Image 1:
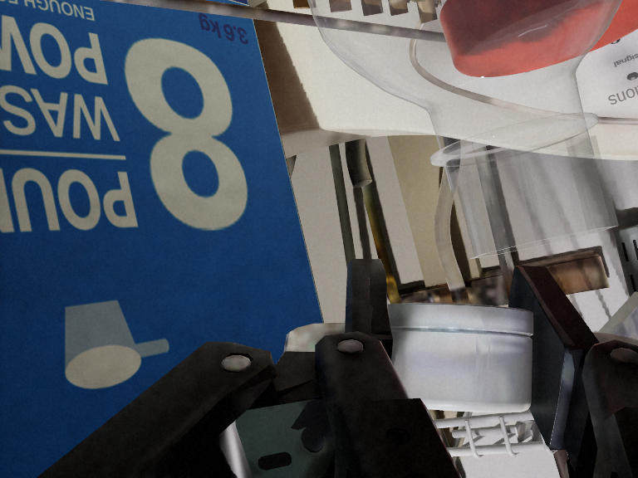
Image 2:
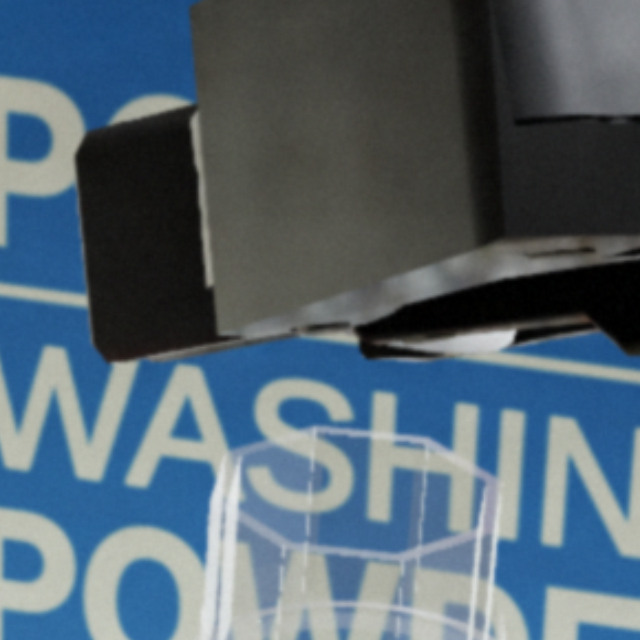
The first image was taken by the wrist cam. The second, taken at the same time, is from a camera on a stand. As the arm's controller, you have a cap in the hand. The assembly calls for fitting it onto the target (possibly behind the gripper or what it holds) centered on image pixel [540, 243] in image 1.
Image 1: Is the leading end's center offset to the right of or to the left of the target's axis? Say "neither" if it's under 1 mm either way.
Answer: Left

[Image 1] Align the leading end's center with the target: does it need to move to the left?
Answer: No

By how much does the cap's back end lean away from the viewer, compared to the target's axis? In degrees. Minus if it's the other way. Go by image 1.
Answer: -7

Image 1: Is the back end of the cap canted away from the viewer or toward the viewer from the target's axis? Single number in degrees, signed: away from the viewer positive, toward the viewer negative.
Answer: -7

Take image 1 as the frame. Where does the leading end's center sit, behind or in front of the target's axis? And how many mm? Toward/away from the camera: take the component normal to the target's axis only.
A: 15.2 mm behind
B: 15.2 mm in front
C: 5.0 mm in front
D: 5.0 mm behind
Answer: A

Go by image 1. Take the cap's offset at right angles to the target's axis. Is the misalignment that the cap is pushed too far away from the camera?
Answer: Yes

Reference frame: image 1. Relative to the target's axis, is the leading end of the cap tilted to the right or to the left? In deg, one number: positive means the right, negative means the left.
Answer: +14

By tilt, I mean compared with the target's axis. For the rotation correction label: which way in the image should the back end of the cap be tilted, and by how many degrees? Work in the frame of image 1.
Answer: Right, 14°
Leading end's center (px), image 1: (454, 309)
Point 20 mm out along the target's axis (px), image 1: (567, 352)
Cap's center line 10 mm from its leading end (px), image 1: (453, 359)
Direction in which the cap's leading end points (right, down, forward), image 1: [0.05, -0.99, 0.16]
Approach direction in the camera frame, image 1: [-0.21, -0.97, 0.10]
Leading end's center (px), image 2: (347, 287)
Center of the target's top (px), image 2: (358, 490)
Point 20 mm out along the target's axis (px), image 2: (374, 282)
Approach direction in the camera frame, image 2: [-0.08, 0.90, 0.43]
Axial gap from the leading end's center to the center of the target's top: 8.9 mm
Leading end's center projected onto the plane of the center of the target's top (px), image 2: (340, 374)
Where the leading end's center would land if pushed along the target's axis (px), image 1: (444, 267)

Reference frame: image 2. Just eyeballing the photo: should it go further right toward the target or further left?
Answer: It should go further right.

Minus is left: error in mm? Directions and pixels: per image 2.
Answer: -2.4 mm

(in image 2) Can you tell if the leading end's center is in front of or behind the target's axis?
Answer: Behind
